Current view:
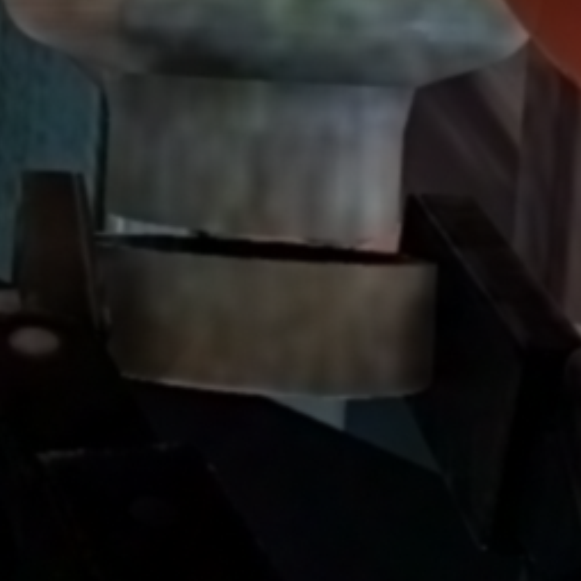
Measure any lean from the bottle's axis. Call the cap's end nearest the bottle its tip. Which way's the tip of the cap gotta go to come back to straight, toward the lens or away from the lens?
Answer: Toward
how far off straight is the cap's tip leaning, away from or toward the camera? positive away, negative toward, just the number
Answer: +4°
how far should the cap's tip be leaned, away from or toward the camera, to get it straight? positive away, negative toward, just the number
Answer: -4°
